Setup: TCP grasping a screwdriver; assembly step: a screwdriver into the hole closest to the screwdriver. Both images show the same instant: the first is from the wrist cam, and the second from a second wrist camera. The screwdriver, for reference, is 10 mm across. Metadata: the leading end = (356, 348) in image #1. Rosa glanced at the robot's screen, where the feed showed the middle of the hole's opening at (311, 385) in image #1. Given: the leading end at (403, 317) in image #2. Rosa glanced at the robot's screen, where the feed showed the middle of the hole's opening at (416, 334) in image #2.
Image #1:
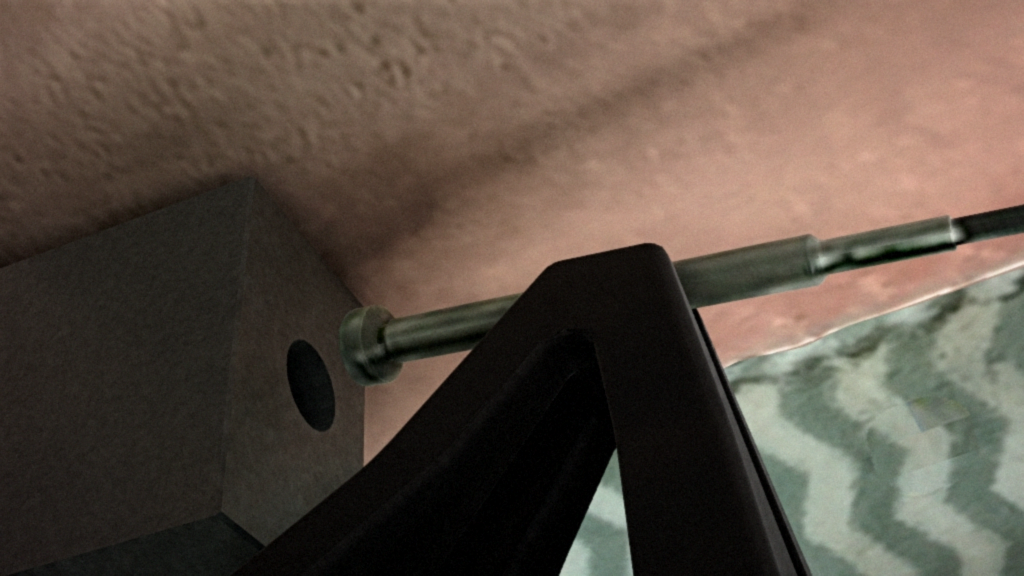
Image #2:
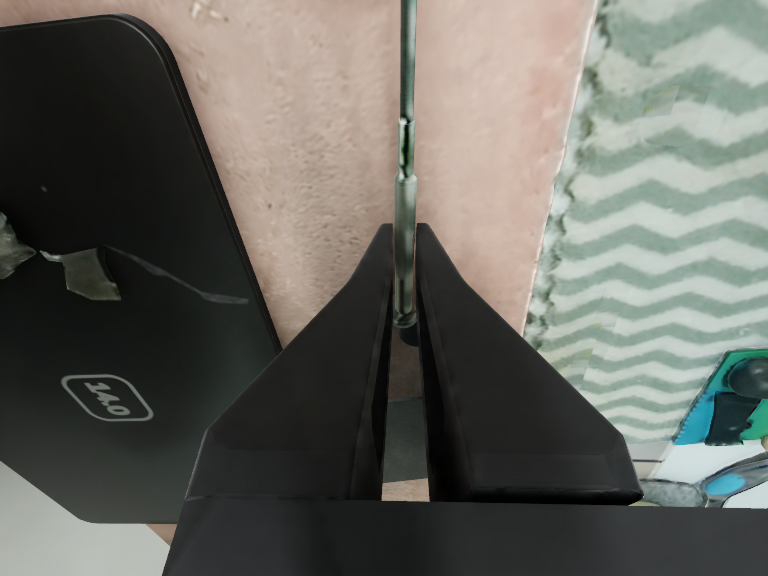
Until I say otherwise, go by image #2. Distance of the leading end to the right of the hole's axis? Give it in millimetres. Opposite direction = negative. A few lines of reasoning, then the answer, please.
Leading end at (403, 317), hole at (416, 334)
Gap along the axis ≈ 9.9 mm
Pushed straight in, it lands at (401, 337)
Its miss has a component of 13.9 px left
Scale that way ≈ 2.67 px/mm
Offset = 13.9 / 2.67 = 5.2 mm
=> -5.2
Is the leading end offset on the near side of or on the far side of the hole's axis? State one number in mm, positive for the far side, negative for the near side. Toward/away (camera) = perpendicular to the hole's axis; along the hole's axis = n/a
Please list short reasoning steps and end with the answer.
Image #2: leading end at (403, 317), hole at (416, 334)
Image #1: leading end at (356, 348), hole at (311, 385)
Let g be the gap along the axis, d the offset away from image #2's camera, and s the offset to the right in image #2
s ≈ -5.2 mm
In image #2 it looks 5.2 mm out along the axis: 0.71 g + 0.71 d + 0.02 s = 5.2
In image #1 it looks -2.8 mm across the axis (down is positive): -0.59 d + 0.8 s = -2.8
Solving: g = 9.8 mm, d = -2.3 mm
=> -2.3
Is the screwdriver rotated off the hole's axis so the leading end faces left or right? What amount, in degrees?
right, 2°
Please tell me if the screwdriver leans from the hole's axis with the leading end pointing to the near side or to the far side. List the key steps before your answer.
Leading end at (403, 317)
50 mm back along its center line: (405, 207)
If it were straight, that would be at (412, 186)
The difference has a component of 17.1 px to the near side
At about 1.65 px/mm, that's 17.1 / 1.65 = 10.4 mm
Its rear end leans asin(10.4 / 50) = 12° that way, so its leading end points to the far side
=> far side
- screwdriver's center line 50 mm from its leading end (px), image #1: (730, 275)
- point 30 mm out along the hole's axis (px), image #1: (517, 320)
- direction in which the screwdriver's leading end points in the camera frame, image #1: [-0.88, 0.18, 0.43]
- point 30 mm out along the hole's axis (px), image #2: (422, 269)
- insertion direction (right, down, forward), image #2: [-0.02, 0.78, 0.63]
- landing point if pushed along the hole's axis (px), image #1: (289, 370)
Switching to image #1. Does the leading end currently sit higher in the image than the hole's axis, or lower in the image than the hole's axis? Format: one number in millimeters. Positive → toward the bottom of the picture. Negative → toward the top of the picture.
-2.8
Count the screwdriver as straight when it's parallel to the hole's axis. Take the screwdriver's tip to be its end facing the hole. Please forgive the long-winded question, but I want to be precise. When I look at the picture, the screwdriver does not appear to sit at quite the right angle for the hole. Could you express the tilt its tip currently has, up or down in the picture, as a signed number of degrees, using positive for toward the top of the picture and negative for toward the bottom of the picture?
+6°
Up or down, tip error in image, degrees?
Up 6°
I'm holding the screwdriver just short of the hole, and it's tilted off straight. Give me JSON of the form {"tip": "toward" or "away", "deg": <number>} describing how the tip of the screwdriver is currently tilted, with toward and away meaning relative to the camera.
{"tip": "away", "deg": 11}
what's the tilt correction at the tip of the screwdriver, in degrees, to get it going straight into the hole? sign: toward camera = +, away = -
+11°
